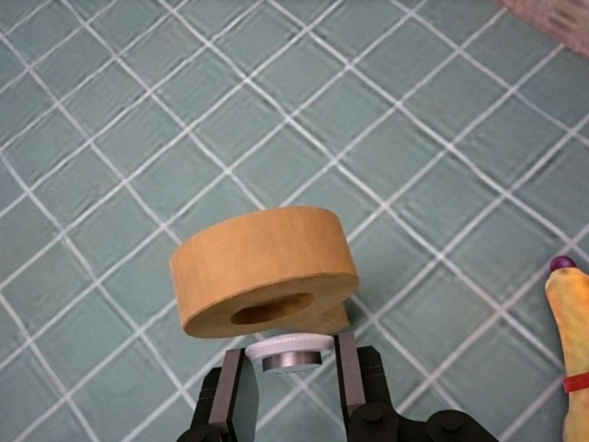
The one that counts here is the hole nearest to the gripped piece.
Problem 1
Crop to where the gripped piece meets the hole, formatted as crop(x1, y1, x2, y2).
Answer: crop(200, 240, 370, 410)
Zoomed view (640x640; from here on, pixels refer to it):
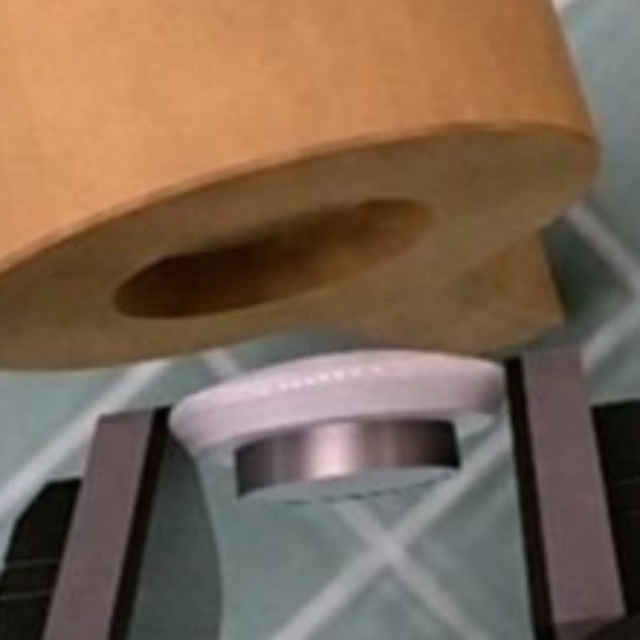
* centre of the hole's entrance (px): [276, 261]
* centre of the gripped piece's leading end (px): [335, 360]
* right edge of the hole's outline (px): [438, 216]
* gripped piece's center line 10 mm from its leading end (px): [349, 478]
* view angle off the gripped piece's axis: 80°
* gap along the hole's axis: 12.5 mm
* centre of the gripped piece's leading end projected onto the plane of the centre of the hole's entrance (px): [298, 225]
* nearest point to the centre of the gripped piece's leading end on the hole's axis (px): [311, 391]
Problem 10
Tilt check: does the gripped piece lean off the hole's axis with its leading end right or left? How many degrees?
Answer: right, 9°
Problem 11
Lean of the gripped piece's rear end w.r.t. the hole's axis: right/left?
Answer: left
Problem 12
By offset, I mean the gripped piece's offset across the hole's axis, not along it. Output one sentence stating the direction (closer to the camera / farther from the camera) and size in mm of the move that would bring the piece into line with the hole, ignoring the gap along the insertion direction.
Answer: Move it 10.8 mm farther from the camera.
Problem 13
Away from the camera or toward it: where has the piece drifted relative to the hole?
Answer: Toward it
